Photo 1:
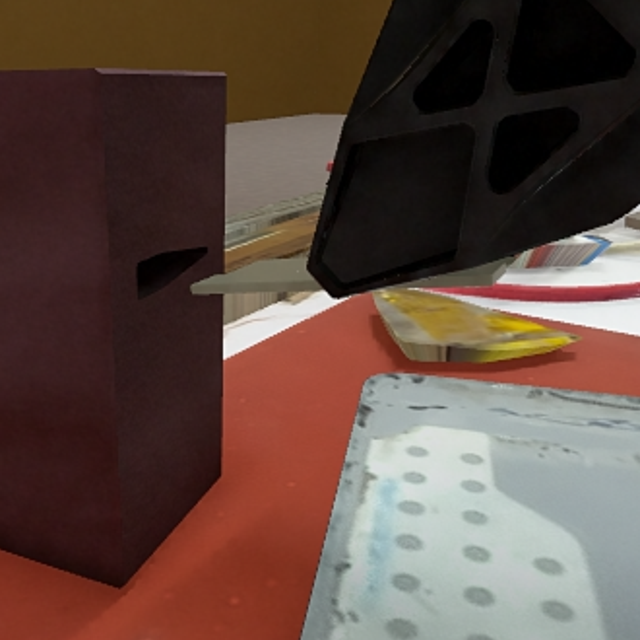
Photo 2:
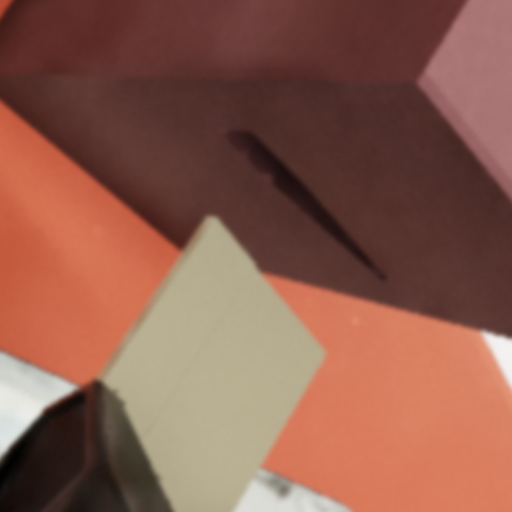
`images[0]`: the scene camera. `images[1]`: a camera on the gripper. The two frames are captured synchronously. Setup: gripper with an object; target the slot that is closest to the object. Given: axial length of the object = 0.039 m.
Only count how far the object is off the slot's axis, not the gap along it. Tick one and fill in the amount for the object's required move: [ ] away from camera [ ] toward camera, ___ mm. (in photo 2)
Toward camera, 1.7 mm

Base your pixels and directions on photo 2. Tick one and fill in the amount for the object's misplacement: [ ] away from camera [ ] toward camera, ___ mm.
Away from camera, 1.7 mm

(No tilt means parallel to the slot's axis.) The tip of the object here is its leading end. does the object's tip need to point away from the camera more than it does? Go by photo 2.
no

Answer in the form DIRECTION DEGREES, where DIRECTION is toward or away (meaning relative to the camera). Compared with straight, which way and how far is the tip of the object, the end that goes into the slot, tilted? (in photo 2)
away 13
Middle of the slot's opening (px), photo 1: (175, 264)
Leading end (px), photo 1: (227, 274)
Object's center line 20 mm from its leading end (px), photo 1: (356, 268)
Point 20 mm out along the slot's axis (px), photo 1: (304, 278)
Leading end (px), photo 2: (272, 287)
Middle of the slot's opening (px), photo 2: (314, 210)
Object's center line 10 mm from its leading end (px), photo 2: (216, 375)
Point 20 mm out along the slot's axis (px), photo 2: (198, 397)
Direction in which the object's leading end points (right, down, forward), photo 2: [0.50, -0.79, 0.36]
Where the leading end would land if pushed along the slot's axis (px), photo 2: (315, 217)
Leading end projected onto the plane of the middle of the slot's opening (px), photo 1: (179, 269)

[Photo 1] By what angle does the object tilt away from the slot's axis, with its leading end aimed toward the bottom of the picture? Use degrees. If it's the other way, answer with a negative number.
7

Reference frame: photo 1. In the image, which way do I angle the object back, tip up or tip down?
Tip up
